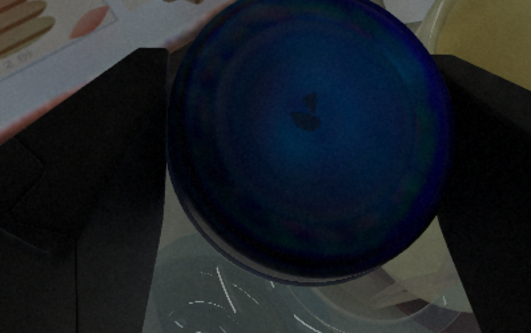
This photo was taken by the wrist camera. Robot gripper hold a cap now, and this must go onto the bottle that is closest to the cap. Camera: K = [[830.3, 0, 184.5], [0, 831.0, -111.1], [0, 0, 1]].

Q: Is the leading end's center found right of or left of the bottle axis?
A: Left
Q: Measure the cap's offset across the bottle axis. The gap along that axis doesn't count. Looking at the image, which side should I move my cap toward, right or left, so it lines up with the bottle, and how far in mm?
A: Right, 18.8 mm
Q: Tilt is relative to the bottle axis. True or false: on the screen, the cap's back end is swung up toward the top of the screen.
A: False
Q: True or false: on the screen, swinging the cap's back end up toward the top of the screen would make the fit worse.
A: False
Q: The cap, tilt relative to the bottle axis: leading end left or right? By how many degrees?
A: Right, 7 degrees
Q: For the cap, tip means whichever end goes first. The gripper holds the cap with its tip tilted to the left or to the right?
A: The tip is tilted to the right.
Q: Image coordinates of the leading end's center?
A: (296, 142)
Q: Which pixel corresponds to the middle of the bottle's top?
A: (402, 186)
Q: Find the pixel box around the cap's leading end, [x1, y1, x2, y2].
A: [166, 18, 425, 286]
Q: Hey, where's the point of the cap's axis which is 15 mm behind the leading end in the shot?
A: (313, 117)
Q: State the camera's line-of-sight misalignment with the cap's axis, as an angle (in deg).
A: 13 degrees
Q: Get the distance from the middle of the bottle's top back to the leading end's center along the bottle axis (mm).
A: 14.2 mm
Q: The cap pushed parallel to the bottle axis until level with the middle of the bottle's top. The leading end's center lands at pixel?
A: (271, 178)
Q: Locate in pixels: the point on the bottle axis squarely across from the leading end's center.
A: (440, 151)
